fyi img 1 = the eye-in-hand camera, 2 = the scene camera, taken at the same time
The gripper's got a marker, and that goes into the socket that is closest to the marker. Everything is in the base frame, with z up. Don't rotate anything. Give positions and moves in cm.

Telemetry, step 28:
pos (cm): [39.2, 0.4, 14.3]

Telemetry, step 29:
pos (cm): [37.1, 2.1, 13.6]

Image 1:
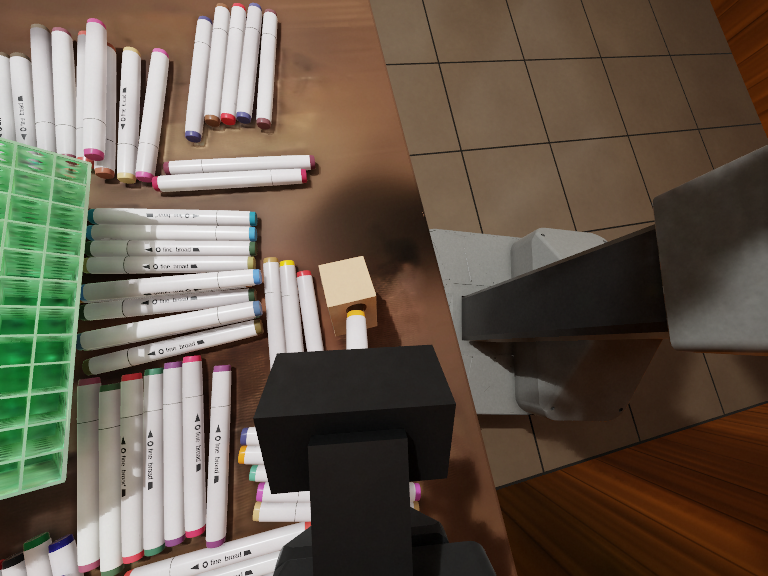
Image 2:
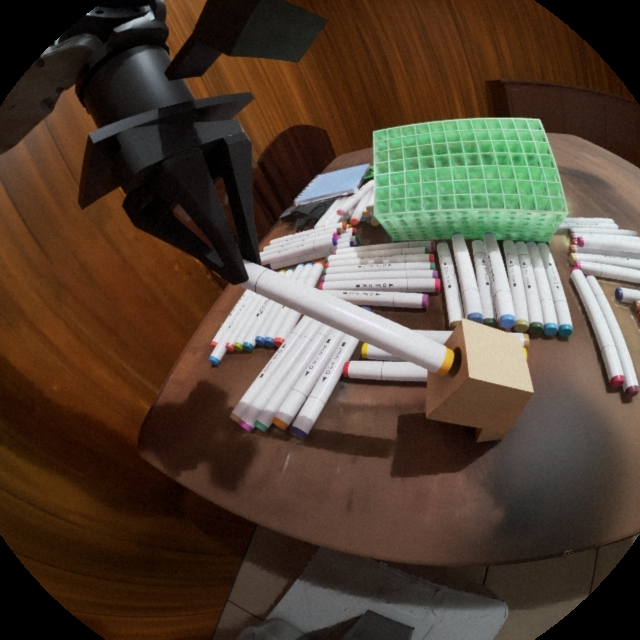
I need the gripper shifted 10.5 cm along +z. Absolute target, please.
[37.1, 2.1, 24.1]
